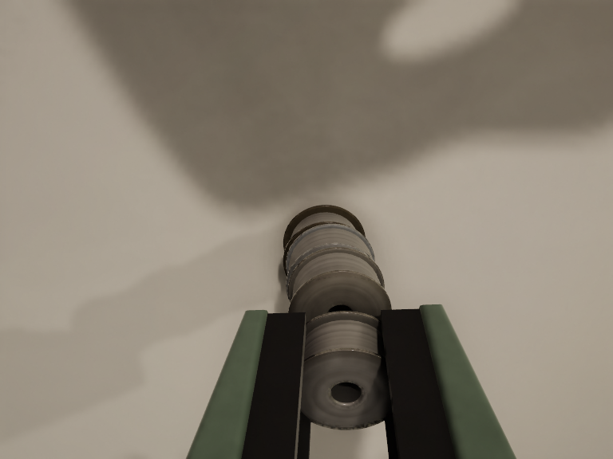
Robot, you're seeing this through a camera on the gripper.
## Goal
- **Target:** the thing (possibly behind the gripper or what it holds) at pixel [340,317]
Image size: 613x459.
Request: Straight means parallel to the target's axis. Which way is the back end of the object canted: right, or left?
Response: It's canted left.

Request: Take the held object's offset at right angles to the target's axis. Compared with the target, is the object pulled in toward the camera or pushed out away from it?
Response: Pushed out

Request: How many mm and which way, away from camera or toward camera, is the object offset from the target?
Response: 3.9 mm away from the camera.

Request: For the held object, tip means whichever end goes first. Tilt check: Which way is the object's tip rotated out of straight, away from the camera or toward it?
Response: The tip is rotated 5.7° toward the camera.

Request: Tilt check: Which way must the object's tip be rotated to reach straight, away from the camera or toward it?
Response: The tip must be rotated 5.7° away from the camera.

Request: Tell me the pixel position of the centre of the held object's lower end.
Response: (344, 349)

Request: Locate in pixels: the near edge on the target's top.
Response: (333, 273)

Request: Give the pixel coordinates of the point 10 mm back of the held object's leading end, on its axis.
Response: (345, 387)

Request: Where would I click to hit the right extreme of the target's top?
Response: (392, 310)

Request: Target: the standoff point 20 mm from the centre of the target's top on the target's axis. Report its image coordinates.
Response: (350, 383)

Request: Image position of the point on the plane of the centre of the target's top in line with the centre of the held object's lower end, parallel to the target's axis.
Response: (342, 332)
